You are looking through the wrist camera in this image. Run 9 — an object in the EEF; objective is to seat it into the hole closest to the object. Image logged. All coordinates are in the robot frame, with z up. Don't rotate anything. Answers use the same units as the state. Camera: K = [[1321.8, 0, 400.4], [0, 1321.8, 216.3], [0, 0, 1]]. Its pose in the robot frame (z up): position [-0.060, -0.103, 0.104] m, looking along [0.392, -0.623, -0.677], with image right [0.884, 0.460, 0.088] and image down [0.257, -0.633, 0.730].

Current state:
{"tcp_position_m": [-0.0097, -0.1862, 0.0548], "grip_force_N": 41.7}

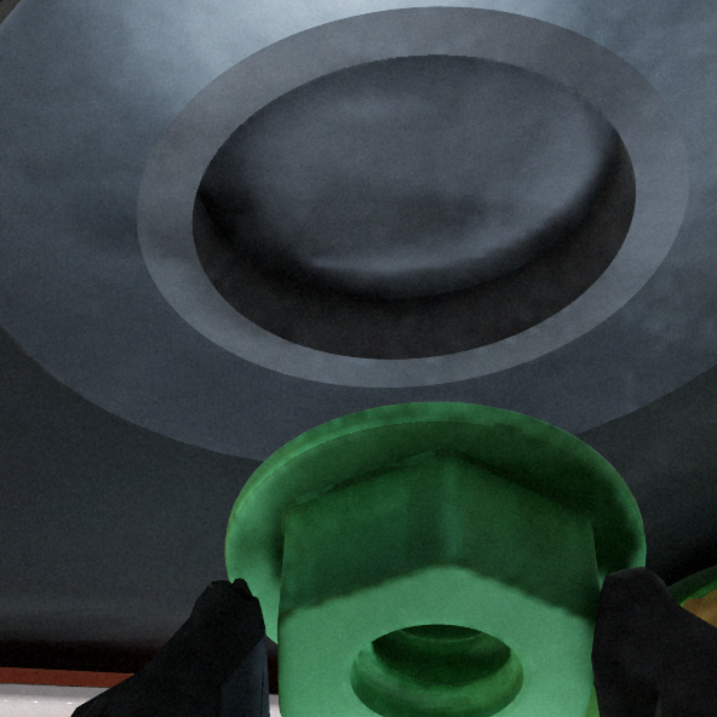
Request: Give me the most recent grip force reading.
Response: 41.7 N
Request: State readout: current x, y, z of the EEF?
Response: [-0.0097, -0.1862, 0.0548]
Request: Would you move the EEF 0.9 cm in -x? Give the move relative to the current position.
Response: [-0.0090, 0.0000, 0.0000]
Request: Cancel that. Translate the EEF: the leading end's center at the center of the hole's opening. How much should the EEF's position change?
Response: [-0.0066, 0.0137, -0.0221]
